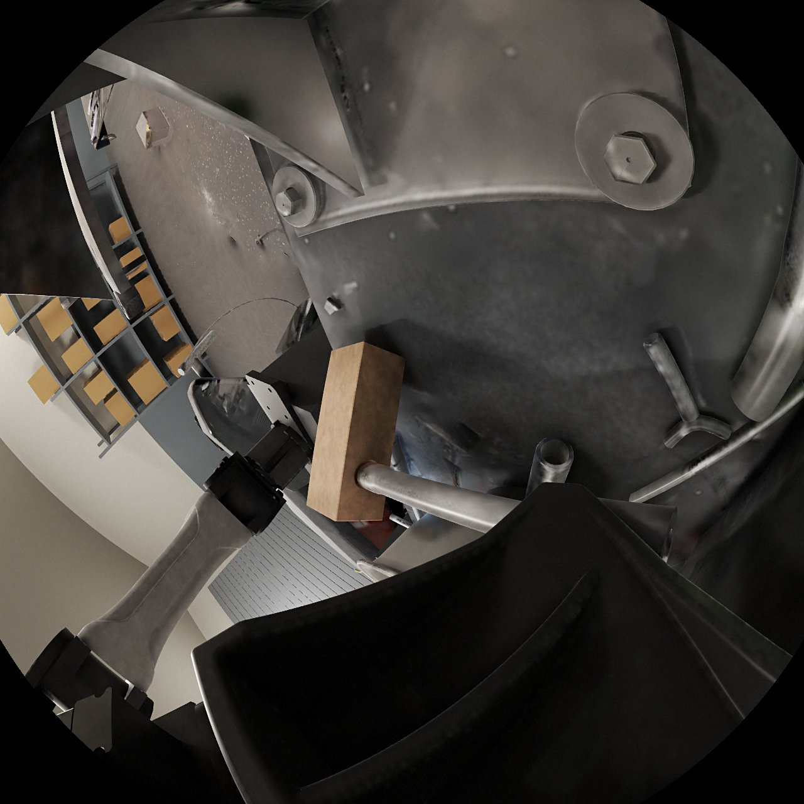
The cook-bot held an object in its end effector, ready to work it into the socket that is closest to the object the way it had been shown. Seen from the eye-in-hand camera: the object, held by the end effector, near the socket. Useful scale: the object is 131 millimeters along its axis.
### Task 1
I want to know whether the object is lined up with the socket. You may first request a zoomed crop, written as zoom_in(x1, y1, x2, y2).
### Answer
zoom_in(320, 420, 450, 550)
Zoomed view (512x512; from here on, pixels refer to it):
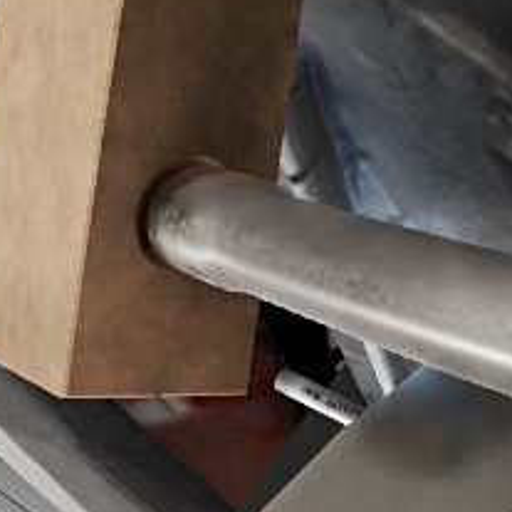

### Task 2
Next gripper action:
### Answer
Swing the object's back end 2.0° toward the top of the picture and 9.1° away from the viewer, pivoting on its leading end. Then push it straight in.

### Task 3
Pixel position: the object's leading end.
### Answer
[196, 216]

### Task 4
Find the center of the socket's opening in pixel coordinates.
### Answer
[187, 213]

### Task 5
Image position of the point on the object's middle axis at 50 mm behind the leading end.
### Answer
[444, 296]

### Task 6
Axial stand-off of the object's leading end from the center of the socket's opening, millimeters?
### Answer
2.1 mm
